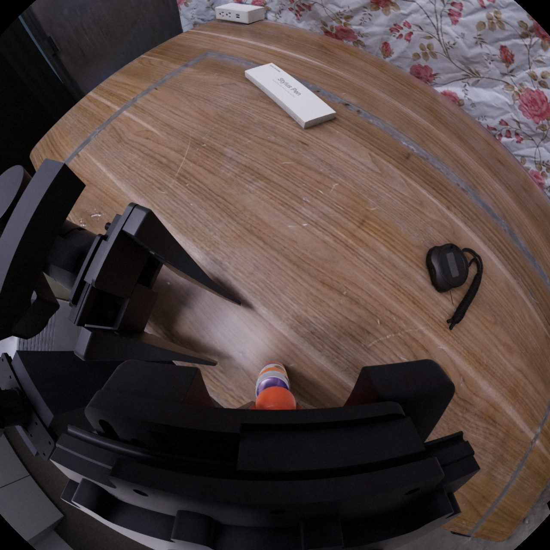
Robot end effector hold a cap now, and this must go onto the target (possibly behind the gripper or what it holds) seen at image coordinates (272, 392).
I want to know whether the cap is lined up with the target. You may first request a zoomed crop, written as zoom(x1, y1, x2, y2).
zoom(230, 340, 330, 440)
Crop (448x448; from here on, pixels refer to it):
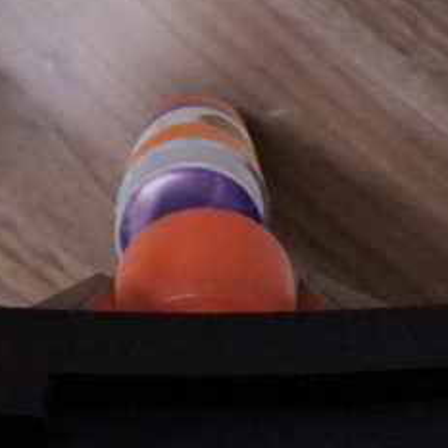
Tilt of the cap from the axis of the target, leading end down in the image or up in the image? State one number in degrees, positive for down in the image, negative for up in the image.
-13.4
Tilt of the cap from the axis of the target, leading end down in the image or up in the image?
Up
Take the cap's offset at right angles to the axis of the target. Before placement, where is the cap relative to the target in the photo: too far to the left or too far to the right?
It's too far to the right.
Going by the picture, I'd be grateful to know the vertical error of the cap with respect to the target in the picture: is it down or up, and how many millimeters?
Down, 6.8 mm
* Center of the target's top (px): (192, 236)
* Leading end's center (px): (204, 283)
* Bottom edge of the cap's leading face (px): (204, 354)
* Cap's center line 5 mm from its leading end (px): (204, 299)
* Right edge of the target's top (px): (270, 235)
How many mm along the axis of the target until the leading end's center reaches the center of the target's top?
Can't tell exactly when looking along the axis: about 0 to 8 mm. A side view would settle it.
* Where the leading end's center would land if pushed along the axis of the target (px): (204, 276)
